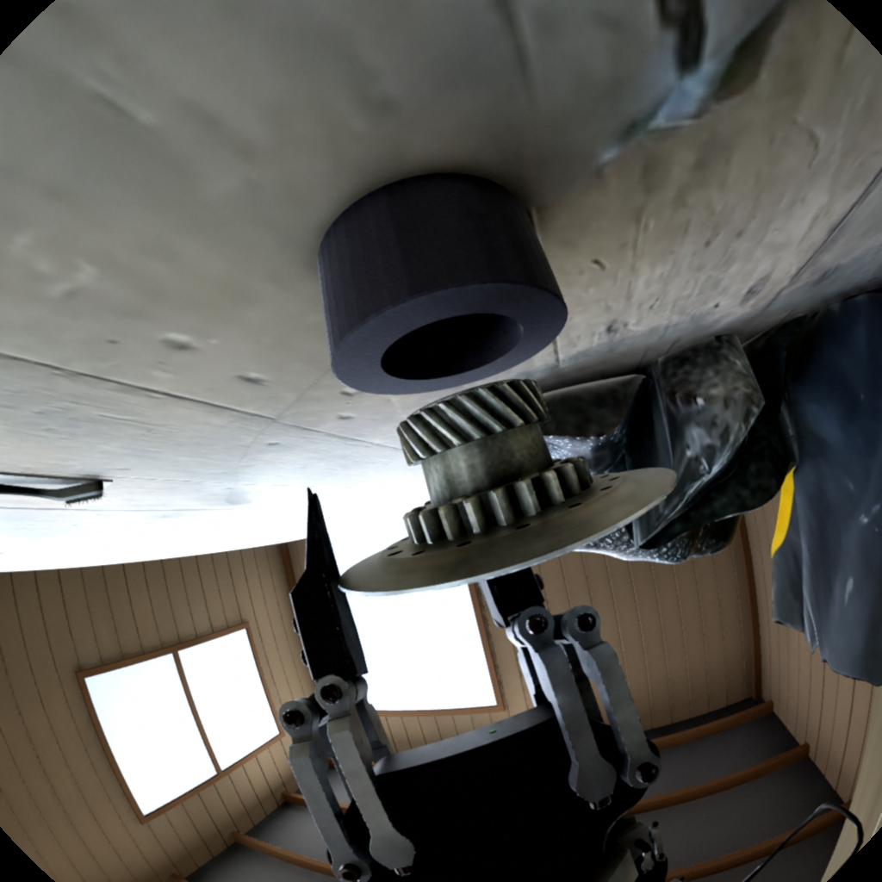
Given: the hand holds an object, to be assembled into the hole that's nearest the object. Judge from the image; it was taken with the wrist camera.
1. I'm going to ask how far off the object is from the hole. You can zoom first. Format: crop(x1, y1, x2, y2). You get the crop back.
crop(300, 280, 670, 650)
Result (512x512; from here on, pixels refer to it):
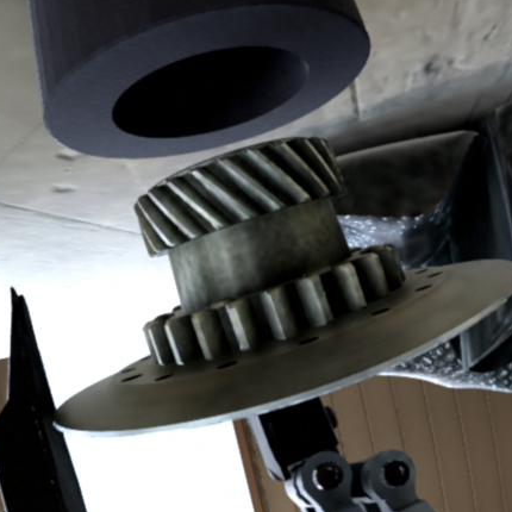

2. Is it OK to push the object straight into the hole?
No. Swing the object's rear end 4° to the left and 5° nearer to the camera, pivoting on its leading end. Then slide it straight in.

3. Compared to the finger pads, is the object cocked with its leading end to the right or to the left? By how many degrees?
0°
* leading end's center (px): (229, 169)
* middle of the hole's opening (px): (211, 98)
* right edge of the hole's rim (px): (308, 74)
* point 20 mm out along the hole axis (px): (232, 176)
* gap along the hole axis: 18.2 mm
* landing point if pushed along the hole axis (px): (211, 98)
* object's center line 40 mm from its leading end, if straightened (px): (272, 339)
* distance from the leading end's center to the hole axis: 0.2 mm
